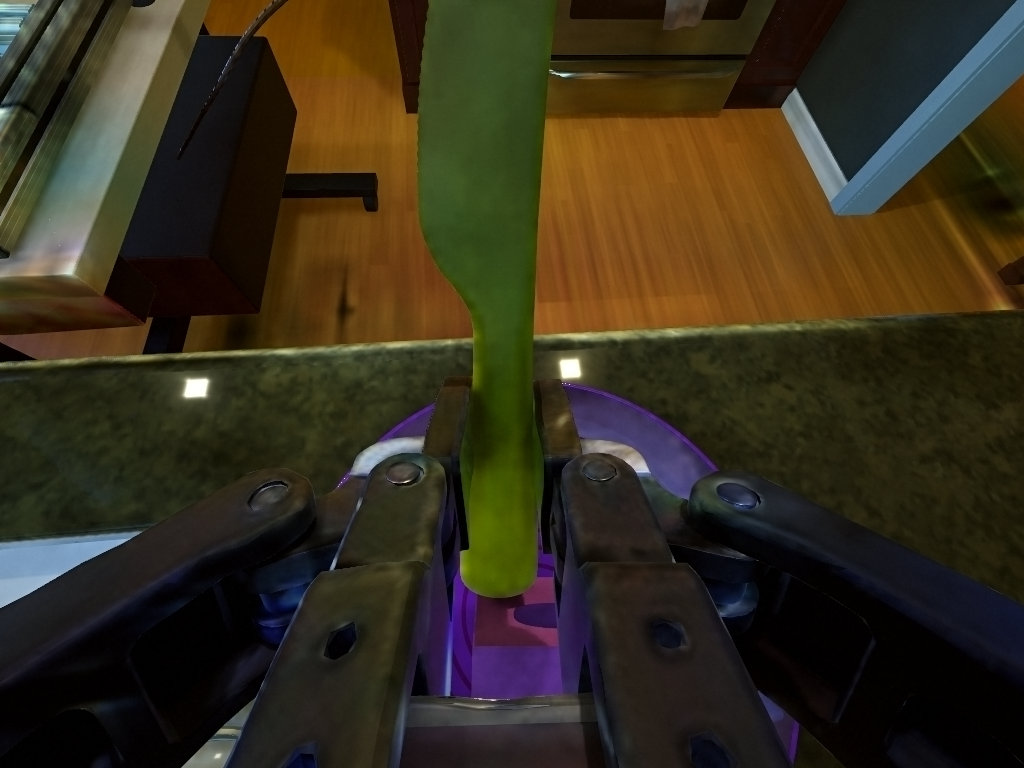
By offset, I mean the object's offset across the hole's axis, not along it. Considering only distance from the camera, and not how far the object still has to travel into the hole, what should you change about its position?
Move it closer to the camera
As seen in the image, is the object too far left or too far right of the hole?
Too far left
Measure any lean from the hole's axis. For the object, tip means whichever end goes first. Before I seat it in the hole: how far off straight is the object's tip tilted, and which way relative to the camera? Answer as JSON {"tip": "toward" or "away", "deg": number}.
{"tip": "away", "deg": 20}
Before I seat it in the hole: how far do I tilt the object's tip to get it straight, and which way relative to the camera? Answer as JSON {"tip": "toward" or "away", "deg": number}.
{"tip": "toward", "deg": 20}
